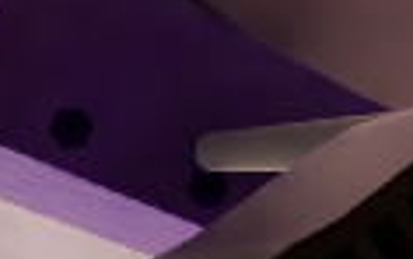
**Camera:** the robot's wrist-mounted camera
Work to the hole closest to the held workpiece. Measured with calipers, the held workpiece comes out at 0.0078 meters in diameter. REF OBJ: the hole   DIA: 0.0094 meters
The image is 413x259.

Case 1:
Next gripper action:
Swing the held workpiece's rear end 3 deg up in the image and 12 deg away from the camera, pivoting on its leading end. Shift the held workpiece 7.0 mm down in the image and 5.0 mm away from the camera. Then guide it straight in.
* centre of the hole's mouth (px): [208, 186]
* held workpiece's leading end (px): [212, 151]
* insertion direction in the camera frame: [-0.60, 0.20, 0.78]
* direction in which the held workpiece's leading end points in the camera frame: [-0.42, 0.14, 0.90]
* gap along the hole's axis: 12.8 mm
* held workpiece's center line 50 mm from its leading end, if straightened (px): [360, 123]
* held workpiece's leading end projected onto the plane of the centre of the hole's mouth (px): [183, 157]
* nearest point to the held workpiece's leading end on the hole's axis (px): [238, 182]
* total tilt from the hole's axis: 13 deg
